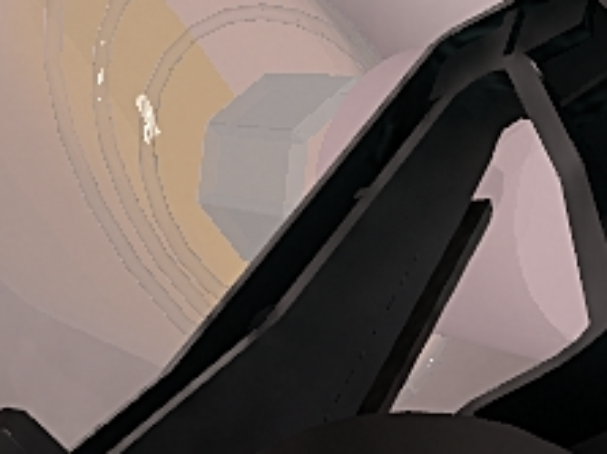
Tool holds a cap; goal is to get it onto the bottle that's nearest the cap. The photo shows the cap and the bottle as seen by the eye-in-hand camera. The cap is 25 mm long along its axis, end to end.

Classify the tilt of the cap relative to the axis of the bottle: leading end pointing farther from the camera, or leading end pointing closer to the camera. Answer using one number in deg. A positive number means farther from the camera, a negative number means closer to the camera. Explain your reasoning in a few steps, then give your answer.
Leading end at [436, 186]
10 mm back along its center line: [516, 197]
If it were straight, that would be at [495, 194]
The difference has a component of 22.4 px farther from the camera
At about 12.82 px/mm, that's 22.4 / 12.82 = 1.7 mm
Its tail end leans asin(1.7 / 10) = 10° that way, so its leading end points closer to the camera
Answer: -10
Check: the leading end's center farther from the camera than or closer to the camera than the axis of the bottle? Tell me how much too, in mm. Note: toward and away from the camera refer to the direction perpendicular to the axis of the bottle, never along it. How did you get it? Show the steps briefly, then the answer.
Leading end at [436, 186], bottle at [384, 182]
Gap along the axis ≈ 4.2 mm
Pushed straight on, it lands at [414, 183]
Its miss has a component of 30.2 px farther from the camera
Scale that way ≈ 12.24 px/mm
Offset = 30.2 / 12.24 = 2.5 mm
Answer: 2.5 mm farther
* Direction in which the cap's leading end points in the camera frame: [-0.61, -0.02, 0.80]
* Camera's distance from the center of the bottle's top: 17.2 cm
